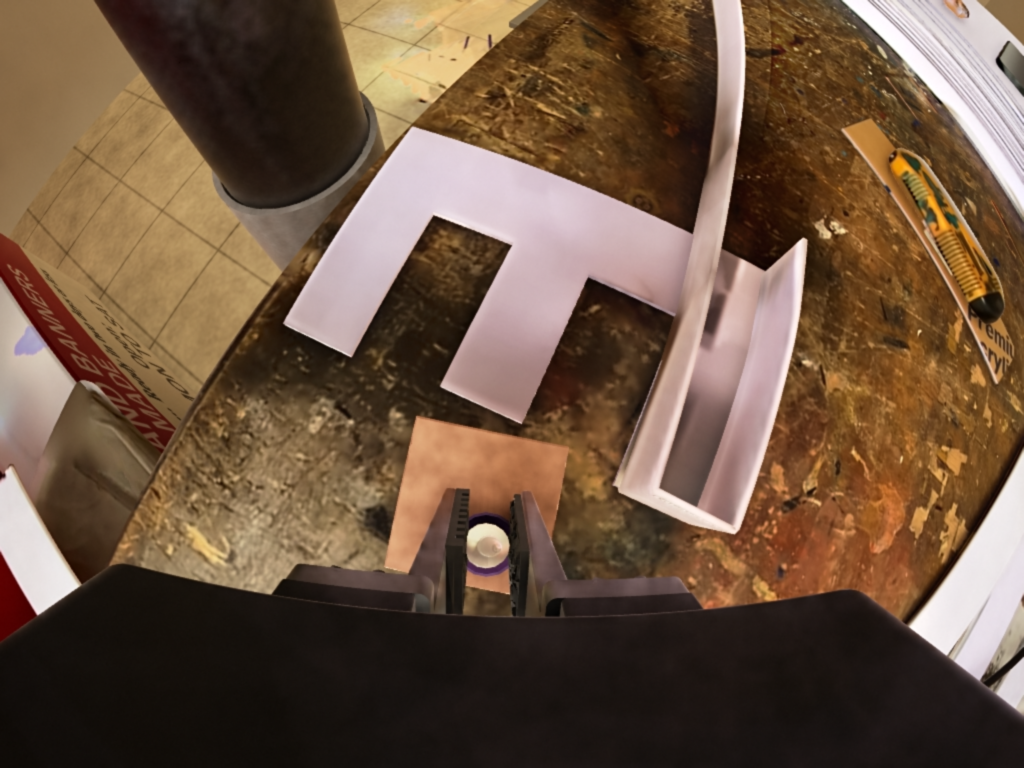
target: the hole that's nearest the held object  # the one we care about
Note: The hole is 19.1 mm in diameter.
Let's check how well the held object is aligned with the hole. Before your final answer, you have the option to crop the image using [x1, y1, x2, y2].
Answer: [410, 460, 540, 590]
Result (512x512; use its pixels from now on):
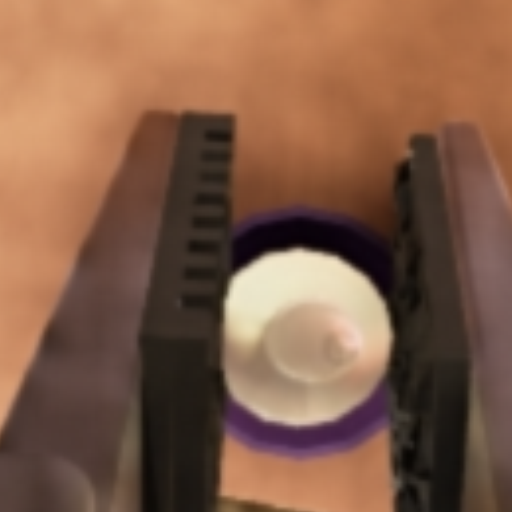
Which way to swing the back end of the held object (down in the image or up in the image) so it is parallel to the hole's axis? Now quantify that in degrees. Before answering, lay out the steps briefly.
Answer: Leading end at (298, 337)
50 mm back along its center line: (318, 343)
If it were straight, that would be at (293, 426)
The difference has a component of 83.0 px up in the image
At about 17.72 px/mm, that's 83.0 / 17.72 = 4.7 mm
Its back end leans asin(4.7 / 50) = 5° that way, so its leading end points down in the image
So: 5° down
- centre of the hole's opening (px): (300, 333)
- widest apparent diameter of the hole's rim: 238 px
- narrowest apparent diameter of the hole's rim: 228 px
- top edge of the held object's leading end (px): (298, 249)
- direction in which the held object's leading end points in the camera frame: [-0.07, 0.31, 0.95]
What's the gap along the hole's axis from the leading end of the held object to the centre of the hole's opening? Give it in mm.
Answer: Can't tell exactly when looking along the axis: probably 0 to 14 mm. A side view would settle it.
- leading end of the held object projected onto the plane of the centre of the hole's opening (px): (299, 333)
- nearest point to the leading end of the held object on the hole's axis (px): (300, 337)
